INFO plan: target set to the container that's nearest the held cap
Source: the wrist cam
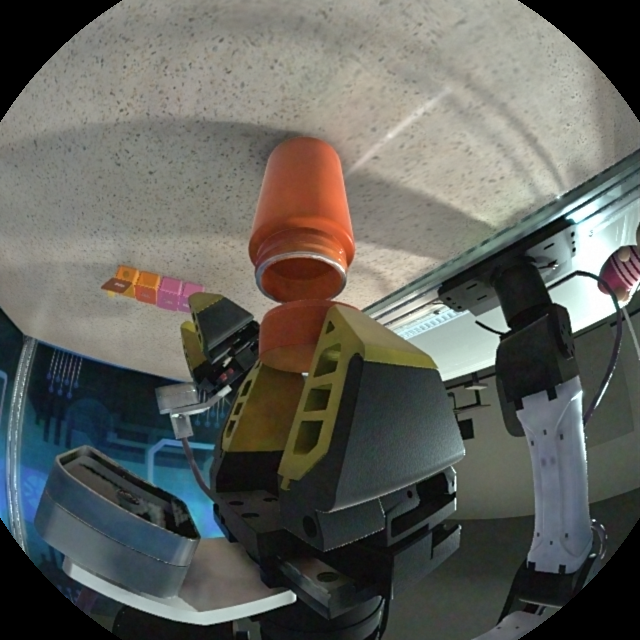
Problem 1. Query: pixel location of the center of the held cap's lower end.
(314, 324)

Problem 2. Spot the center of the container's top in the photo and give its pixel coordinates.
(301, 284)

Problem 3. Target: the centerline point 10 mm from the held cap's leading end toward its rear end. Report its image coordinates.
(314, 344)

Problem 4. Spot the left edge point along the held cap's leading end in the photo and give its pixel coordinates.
(262, 324)

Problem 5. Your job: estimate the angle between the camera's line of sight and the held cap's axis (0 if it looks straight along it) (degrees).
66.6

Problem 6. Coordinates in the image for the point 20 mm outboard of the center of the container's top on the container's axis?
(300, 324)

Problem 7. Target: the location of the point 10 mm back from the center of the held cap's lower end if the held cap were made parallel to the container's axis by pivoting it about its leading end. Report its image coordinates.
(315, 344)

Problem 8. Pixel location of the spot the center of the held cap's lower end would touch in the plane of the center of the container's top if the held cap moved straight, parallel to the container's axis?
(314, 301)

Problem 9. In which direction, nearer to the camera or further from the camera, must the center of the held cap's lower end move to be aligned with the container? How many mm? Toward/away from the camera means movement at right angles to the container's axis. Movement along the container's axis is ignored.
15.2 mm nearer

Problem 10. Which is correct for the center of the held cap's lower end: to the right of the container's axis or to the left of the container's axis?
right

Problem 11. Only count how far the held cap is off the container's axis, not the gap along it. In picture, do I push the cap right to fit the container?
No

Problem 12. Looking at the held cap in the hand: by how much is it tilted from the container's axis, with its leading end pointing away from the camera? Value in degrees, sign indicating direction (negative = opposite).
-2.6

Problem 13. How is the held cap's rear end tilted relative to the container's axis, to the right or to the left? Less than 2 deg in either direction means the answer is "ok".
ok
